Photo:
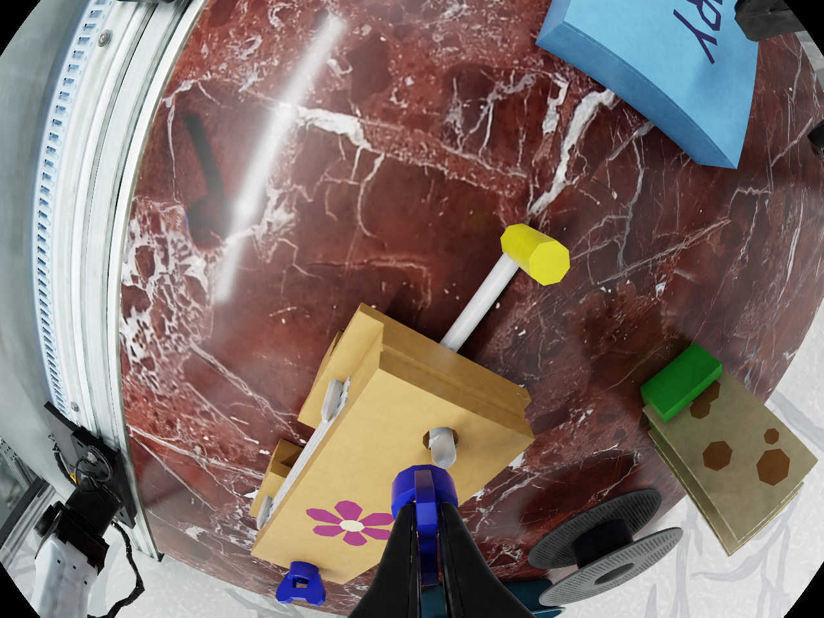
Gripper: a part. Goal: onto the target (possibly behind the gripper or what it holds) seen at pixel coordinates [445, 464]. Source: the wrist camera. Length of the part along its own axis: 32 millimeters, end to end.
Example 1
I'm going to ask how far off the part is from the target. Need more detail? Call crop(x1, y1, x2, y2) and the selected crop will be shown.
crop(350, 400, 520, 570)
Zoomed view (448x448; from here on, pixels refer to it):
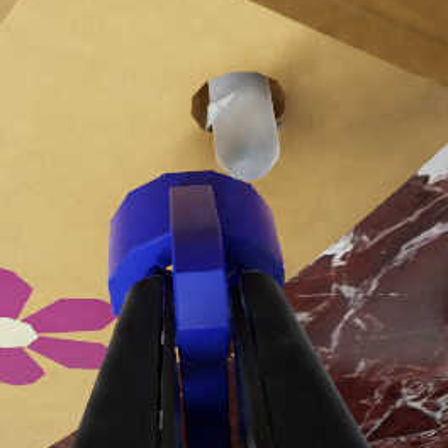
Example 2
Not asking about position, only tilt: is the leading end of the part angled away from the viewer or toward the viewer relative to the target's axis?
away
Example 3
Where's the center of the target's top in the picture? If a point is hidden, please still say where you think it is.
(250, 170)
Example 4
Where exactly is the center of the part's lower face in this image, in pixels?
(192, 230)
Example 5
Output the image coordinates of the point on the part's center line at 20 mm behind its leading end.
(201, 339)
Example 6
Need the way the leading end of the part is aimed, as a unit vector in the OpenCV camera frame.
[-0.02, -0.18, 0.98]
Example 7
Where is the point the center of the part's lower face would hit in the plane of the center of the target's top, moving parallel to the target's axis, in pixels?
(188, 173)
